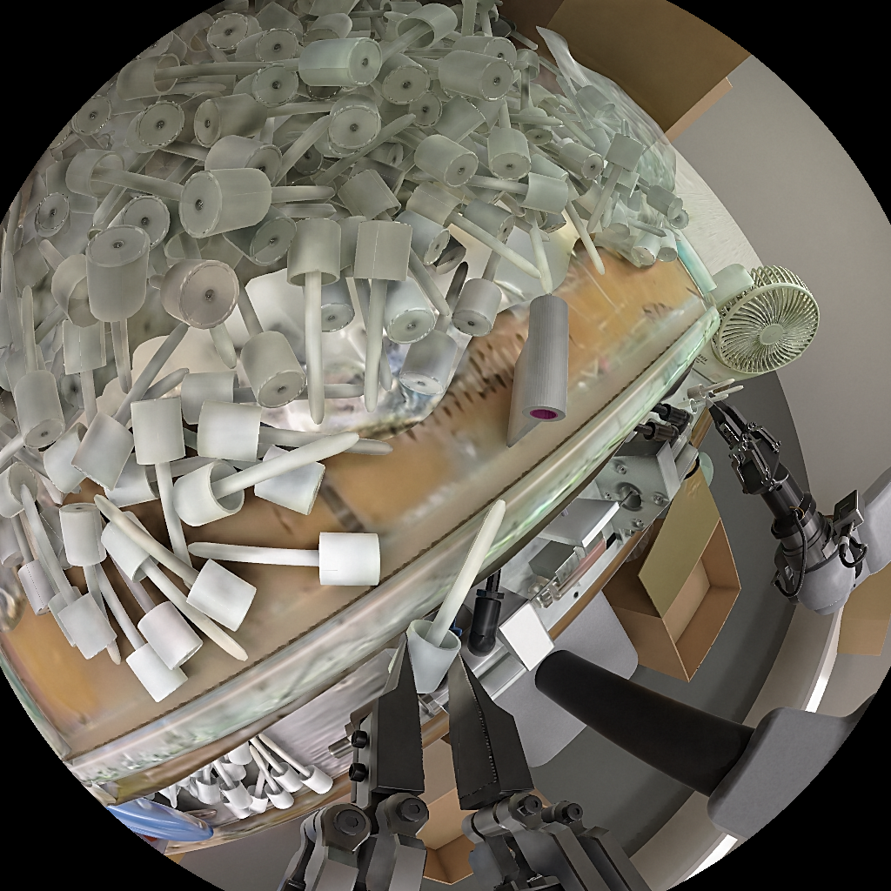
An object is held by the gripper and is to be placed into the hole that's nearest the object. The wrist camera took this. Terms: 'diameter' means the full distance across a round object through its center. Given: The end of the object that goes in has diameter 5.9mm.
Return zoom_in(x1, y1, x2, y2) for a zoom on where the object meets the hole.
zoom_in(350, 380, 640, 670)
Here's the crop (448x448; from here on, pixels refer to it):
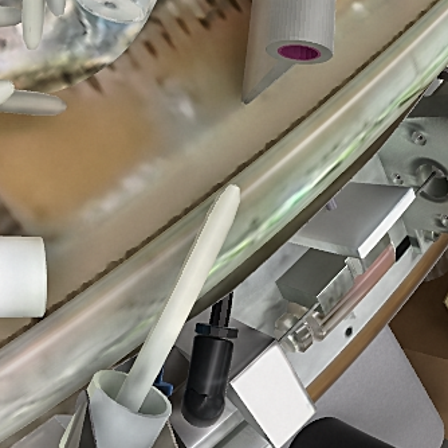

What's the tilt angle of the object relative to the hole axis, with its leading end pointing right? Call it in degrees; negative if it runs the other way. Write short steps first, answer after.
Leading end at (235, 184)
50 mm back along its center line: (138, 382)
If it were straight, that would be at (197, 409)
The difference has a component of 64.8 px left
At about 4.53 px/mm, that's 64.8 / 4.53 = 14.3 mm
Its tail end leans asin(14.3 / 50) = 17° that way, so its leading end points right
Answer: 17

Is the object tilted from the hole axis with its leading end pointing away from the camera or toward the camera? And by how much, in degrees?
toward, 5°

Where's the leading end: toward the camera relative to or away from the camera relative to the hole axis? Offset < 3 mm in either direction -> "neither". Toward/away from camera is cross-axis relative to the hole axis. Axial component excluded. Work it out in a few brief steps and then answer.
Leading end at (235, 184), hole at (299, 52)
Gap along the axis ≈ 27.9 mm
Pushed straight in, it lands at (250, 60)
Its miss has a component of 12.8 px away from the camera
Scale that way ≈ 1.55 px/mm
Offset = 12.8 / 1.55 = 8.3 mm
Answer: away

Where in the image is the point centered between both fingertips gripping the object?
(120, 404)

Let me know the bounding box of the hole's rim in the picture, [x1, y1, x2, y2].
[280, 45, 317, 59]

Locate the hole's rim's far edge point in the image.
(297, 59)

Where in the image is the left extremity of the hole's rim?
(280, 50)

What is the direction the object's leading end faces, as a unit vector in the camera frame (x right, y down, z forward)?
[0.42, -0.91, 0.08]
